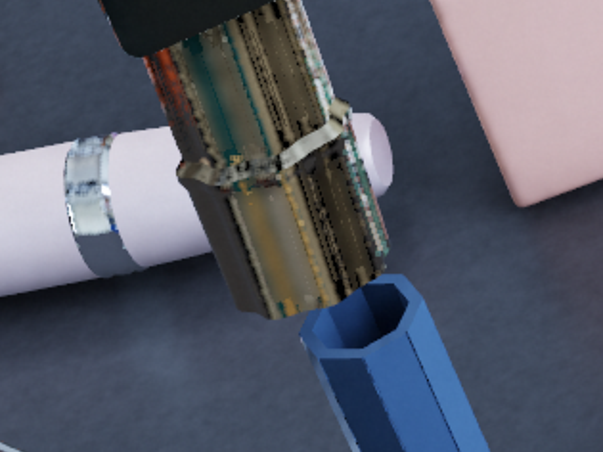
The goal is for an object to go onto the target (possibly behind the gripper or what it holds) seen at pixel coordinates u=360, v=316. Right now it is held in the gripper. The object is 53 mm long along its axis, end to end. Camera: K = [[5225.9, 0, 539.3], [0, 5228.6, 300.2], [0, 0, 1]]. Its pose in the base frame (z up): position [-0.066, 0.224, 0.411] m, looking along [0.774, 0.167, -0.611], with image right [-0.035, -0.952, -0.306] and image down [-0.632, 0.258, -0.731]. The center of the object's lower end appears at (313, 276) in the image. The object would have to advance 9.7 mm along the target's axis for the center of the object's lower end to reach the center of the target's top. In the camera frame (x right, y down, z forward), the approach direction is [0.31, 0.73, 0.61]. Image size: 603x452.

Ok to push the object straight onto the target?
Not yet. Tilt the object's rear end 4 deg left and 12 deg towards the camera, pivoting on its leading end. Shift the object 3 mm right and 4 mm away from the camera. Then guide it straight on.
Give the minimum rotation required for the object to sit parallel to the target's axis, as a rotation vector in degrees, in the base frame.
[0, -13, 0]
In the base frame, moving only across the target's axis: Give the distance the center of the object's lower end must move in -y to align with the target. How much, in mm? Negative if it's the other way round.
2
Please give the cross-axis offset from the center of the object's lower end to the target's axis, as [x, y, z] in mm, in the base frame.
[4.1, -1.7, 0.0]
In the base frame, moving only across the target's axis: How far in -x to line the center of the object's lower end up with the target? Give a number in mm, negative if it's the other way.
-4
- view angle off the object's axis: 66 deg
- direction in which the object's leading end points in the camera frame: [0.30, 0.85, 0.42]
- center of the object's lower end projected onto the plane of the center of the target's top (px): (345, 346)
